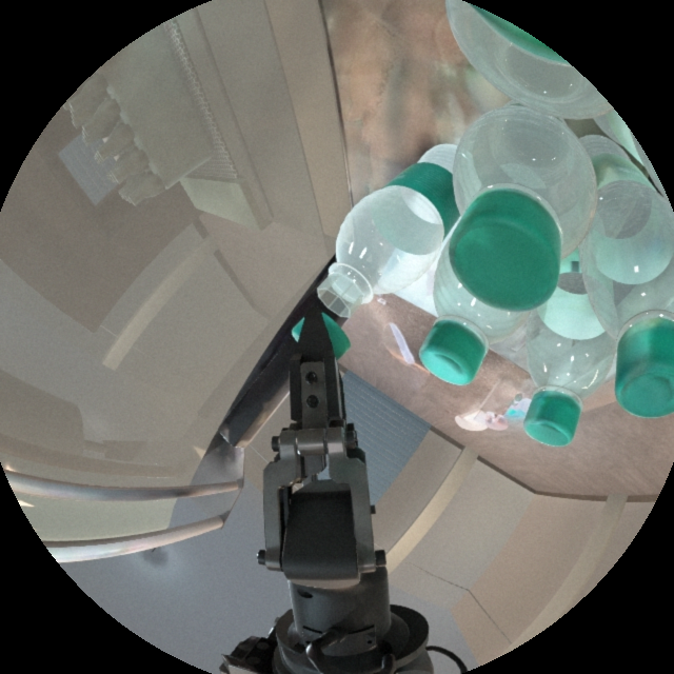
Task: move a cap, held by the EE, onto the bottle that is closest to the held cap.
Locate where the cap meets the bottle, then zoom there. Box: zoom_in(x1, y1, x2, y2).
zoom_in(280, 250, 390, 360)
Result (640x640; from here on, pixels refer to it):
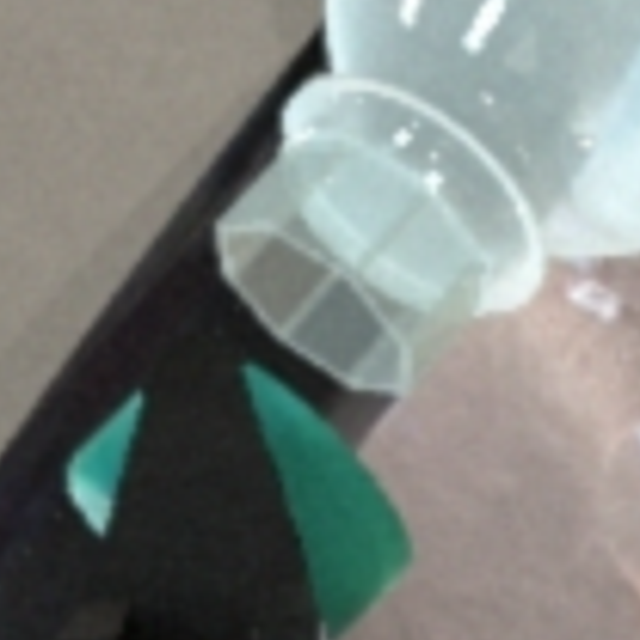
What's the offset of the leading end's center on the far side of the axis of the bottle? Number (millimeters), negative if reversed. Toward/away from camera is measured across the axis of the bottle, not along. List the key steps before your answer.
Leading end at [297, 458], bottle at [312, 309]
Gap along the axis ≈ 11.7 mm
Pushed straight on, it lands at [368, 373]
Its miss has a component of 13.2 px away from the camera
Scale that way ≈ 3.66 px/mm
Offset = 13.2 / 3.66 = 3.6 mm
So: 3.6
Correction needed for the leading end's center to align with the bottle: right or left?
Left
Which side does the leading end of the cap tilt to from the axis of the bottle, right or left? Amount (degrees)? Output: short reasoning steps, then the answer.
Leading end at [297, 458]
10 mm back along its center line: [227, 528]
If it were straight, that would be at [234, 534]
The difference has a component of 8.8 px left
At about 10.32 px/mm, that's 8.8 / 10.32 = 0.9 mm
Its rear end leans asin(0.9 / 10) = 5° that way, so its leading end points right
So: Right, 5°
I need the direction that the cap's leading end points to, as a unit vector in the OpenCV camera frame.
[0.67, -0.69, 0.27]
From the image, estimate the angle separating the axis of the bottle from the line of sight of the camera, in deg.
68°
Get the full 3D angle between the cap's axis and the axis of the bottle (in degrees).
5°
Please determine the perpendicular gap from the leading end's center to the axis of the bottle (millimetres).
9.1 mm
